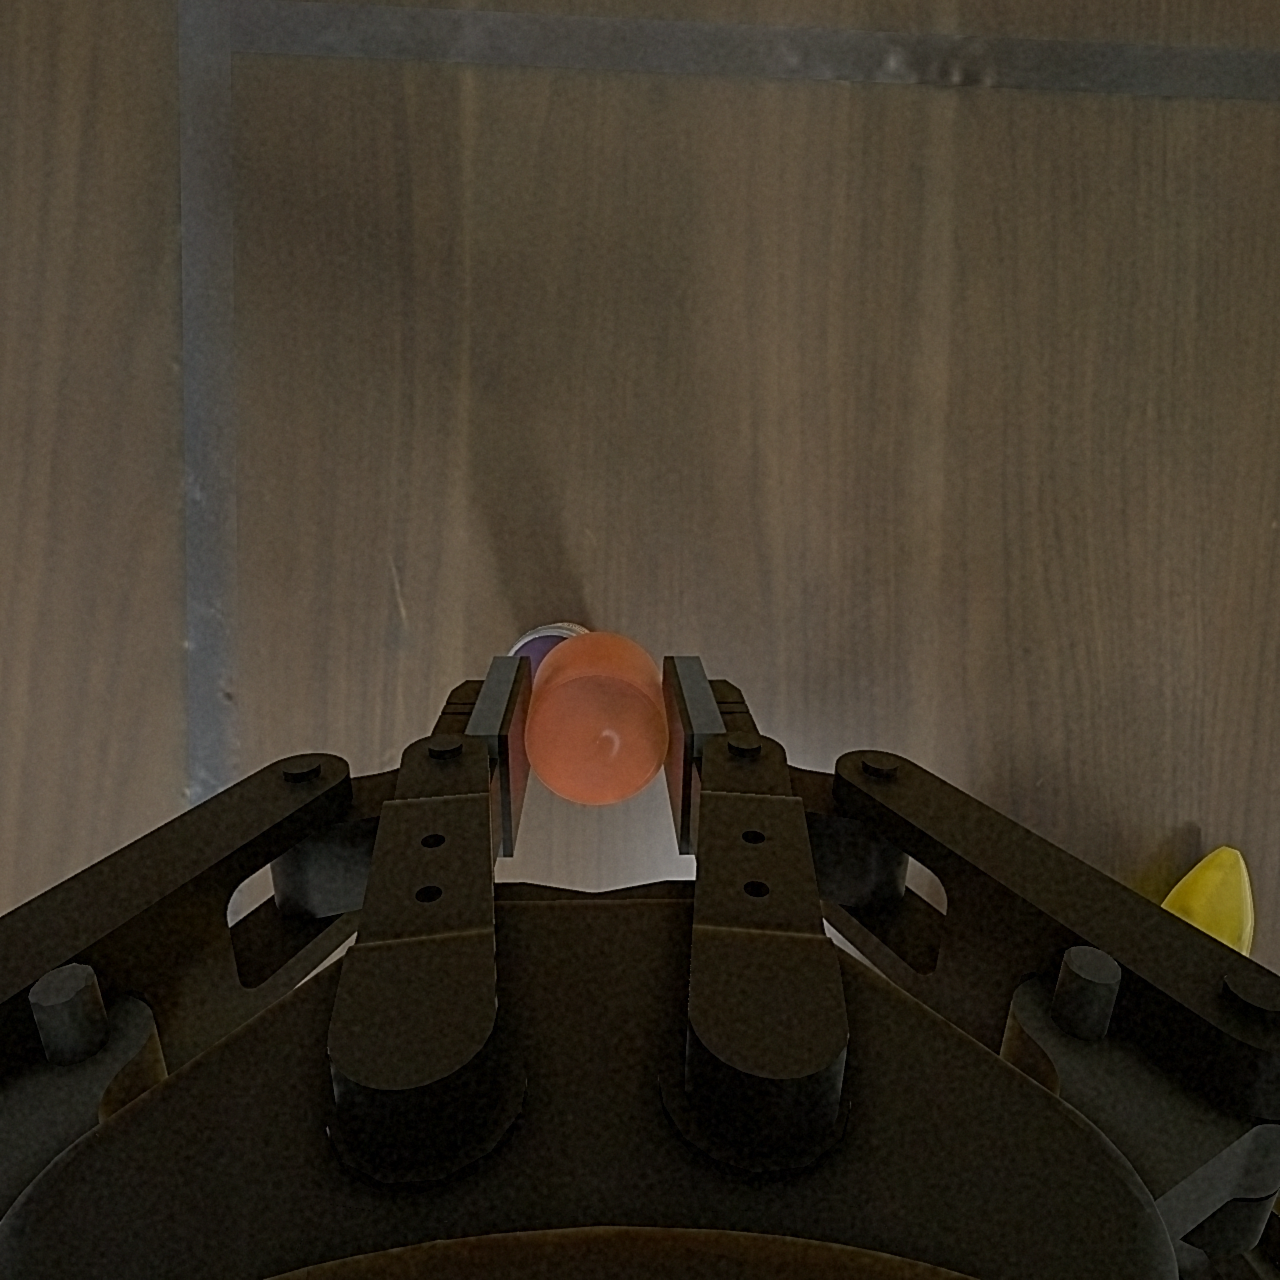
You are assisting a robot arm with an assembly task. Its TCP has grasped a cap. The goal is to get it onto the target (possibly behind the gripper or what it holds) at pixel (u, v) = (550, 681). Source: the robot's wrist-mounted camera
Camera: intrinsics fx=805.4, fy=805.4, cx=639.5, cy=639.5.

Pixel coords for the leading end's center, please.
(598, 693)
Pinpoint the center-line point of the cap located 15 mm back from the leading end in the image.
(597, 721)
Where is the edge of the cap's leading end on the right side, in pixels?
(662, 693)
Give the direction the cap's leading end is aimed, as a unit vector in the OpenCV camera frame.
[-0.04, -0.29, 0.96]
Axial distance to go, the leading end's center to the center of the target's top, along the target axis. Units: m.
Unclear when looking along the axis: roughly 0.0220 to 0.0430 m. A look from the side would settle it.
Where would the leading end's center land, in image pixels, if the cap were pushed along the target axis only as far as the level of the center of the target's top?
(597, 682)
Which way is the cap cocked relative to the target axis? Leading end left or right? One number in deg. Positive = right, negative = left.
1
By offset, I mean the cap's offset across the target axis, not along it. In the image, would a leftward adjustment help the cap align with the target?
Yes
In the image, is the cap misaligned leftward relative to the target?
No
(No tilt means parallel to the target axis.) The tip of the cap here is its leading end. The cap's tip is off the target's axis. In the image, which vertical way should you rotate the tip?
Down
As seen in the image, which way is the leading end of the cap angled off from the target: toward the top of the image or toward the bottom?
top
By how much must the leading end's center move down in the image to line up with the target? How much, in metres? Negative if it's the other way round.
-0.0003
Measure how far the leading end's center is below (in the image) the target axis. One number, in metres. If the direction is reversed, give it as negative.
0.0003
